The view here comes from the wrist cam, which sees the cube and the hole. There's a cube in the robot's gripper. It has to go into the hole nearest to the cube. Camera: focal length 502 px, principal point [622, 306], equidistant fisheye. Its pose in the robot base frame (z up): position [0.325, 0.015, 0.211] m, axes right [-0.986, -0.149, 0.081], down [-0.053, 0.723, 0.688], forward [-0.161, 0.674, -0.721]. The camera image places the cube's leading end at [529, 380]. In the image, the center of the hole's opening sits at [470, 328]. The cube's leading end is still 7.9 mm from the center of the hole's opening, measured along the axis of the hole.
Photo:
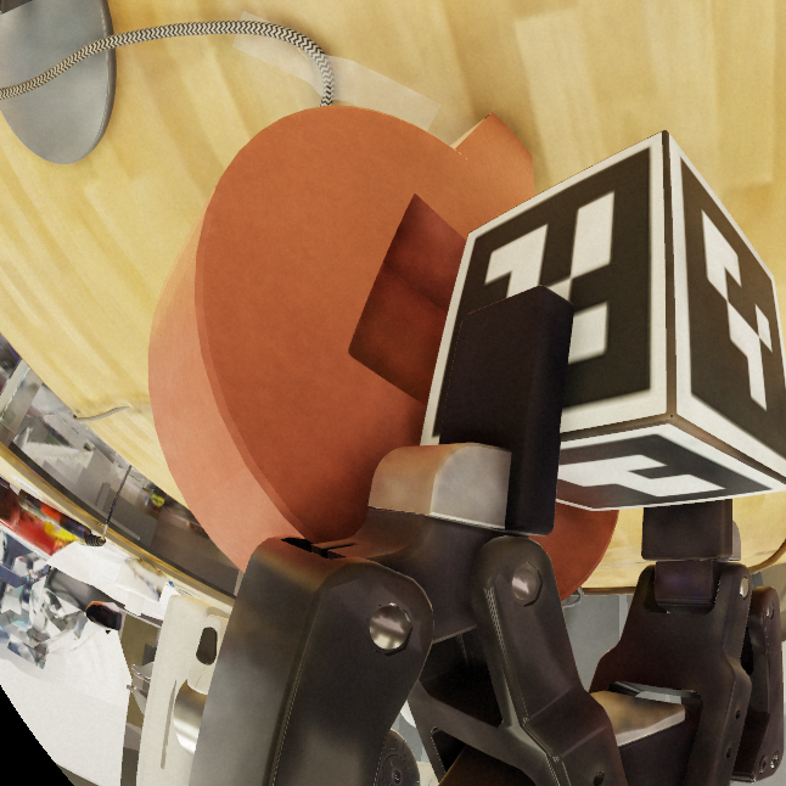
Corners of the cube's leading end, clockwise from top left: [467, 232], [603, 330], [592, 511], [414, 459]
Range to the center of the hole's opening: 13.1 cm
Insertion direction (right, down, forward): [-0.83, 0.45, 0.33]
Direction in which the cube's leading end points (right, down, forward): [-0.82, 0.28, 0.50]
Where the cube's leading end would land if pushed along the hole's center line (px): [507, 392]
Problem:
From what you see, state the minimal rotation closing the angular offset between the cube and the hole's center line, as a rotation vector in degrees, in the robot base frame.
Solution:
[9, -10, -1]
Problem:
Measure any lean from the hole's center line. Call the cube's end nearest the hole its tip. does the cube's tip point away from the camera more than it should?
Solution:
yes
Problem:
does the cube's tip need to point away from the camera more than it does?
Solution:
no
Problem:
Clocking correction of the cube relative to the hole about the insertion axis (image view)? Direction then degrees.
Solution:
CW 8 deg
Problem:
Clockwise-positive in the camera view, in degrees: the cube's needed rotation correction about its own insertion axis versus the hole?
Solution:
8°
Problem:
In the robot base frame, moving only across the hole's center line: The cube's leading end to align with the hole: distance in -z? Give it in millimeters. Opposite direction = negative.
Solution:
11.4
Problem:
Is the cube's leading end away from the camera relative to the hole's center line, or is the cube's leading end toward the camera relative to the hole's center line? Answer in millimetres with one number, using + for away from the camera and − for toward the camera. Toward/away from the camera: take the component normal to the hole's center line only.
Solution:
0.2
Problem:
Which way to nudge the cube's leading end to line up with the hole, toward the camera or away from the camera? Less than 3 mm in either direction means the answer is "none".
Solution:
none
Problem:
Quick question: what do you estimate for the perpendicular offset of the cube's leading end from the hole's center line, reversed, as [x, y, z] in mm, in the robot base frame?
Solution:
[10.0, -11.1, -11.4]
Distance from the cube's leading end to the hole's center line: 18.8 mm
